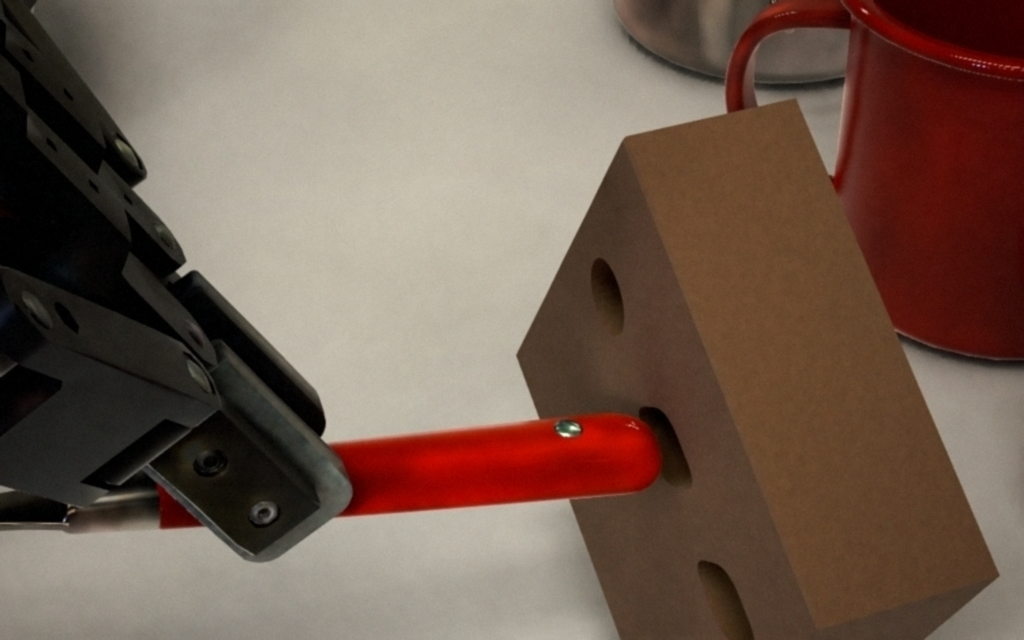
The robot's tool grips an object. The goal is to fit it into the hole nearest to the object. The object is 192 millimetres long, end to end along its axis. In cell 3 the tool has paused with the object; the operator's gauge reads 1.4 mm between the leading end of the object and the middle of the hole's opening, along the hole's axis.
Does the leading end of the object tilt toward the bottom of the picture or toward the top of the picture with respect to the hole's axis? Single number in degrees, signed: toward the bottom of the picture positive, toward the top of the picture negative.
8
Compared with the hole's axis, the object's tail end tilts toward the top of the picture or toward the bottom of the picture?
up
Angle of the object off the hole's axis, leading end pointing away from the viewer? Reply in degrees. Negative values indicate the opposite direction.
0
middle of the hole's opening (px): [665, 447]
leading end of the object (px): [658, 448]
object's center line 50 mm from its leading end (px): [373, 480]
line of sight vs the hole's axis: 70 deg
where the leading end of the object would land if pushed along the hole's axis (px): [665, 446]
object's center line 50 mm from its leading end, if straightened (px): [381, 522]
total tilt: 8 deg
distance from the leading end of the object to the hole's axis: 0 mm
